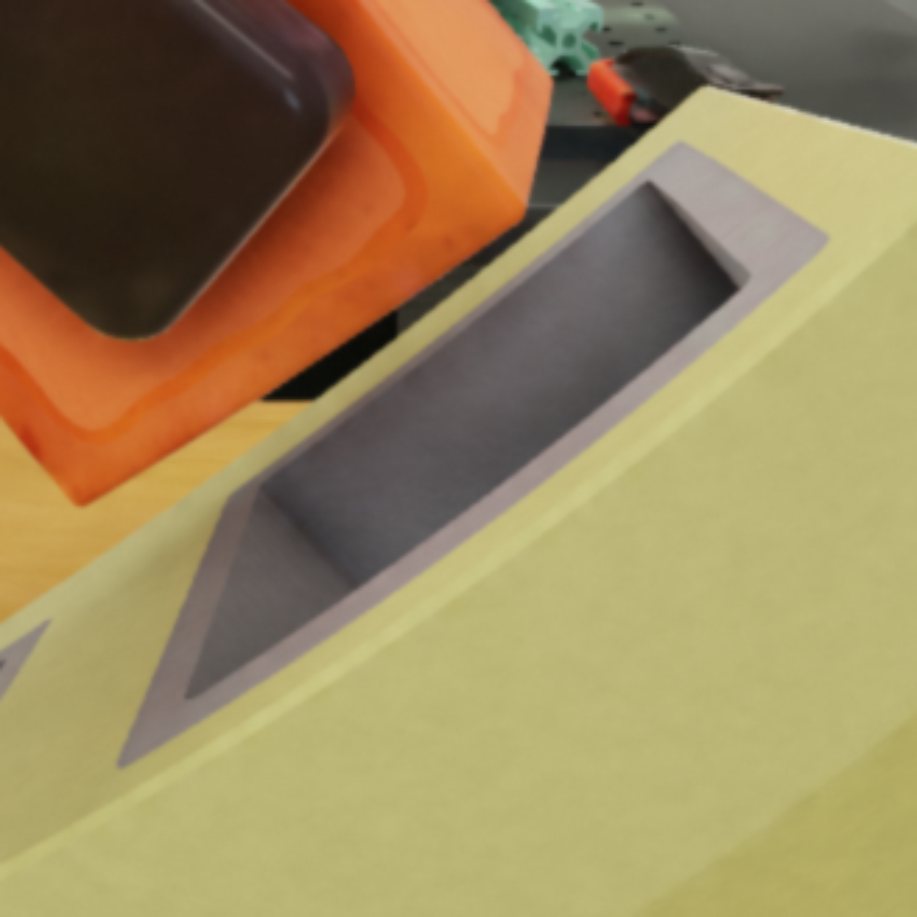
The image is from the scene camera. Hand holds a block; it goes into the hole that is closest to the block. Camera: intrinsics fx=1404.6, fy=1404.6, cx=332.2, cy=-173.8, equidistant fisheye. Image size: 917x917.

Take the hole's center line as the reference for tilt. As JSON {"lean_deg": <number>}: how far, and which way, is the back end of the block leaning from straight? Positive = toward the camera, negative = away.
{"lean_deg": 3}

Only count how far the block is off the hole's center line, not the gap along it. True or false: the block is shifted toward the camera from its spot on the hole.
False
